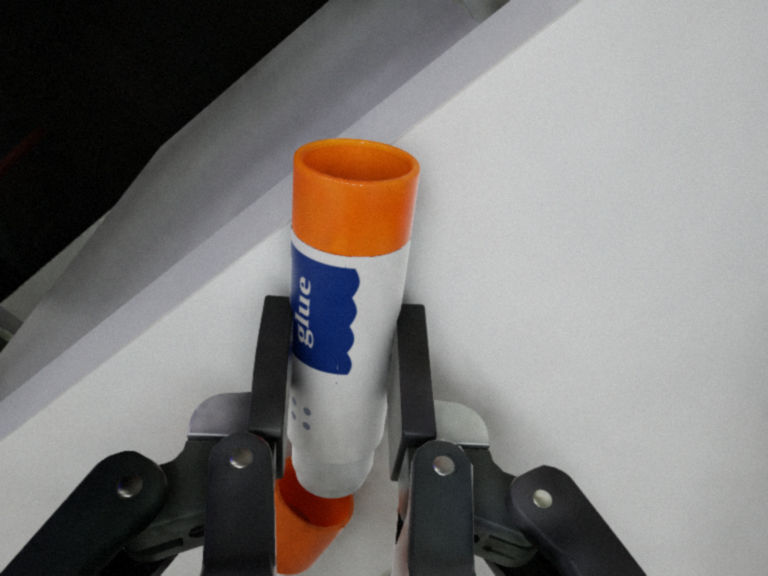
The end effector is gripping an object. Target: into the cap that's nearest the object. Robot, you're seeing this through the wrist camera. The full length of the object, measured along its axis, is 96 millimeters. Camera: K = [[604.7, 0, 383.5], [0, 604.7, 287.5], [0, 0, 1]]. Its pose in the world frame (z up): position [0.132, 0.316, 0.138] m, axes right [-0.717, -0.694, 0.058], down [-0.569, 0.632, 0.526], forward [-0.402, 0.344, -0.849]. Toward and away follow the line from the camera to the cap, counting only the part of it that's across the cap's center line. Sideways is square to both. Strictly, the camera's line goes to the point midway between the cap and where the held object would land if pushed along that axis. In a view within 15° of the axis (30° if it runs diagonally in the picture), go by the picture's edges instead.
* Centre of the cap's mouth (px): [315, 490]

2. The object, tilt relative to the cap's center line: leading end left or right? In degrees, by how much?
Right, 22°

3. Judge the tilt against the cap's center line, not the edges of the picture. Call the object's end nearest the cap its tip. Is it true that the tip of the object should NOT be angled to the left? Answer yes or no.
no
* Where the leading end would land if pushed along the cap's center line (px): [315, 490]

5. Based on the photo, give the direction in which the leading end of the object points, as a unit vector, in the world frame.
[-0.62, 0.79, -0.01]

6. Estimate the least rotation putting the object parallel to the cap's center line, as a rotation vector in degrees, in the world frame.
[0, 0, -25]
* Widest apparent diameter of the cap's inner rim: 81 px
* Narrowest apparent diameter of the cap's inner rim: 59 px
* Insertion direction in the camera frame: [-0.51, 0.75, 0.43]
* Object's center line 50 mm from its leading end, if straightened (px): [422, 349]
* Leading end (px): [331, 468]
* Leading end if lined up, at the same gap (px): [331, 468]
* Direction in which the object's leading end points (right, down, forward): [-0.10, 0.84, 0.53]

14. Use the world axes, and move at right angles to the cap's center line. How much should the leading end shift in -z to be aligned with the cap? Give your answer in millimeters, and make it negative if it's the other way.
0.1
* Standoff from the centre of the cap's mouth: 10.7 mm

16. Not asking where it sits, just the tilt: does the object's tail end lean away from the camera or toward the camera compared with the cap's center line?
Toward

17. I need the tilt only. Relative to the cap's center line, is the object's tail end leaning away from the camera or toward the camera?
Toward

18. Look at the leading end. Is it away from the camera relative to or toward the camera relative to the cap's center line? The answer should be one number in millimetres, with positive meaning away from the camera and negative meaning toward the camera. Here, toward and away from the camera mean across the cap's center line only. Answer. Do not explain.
-0.1
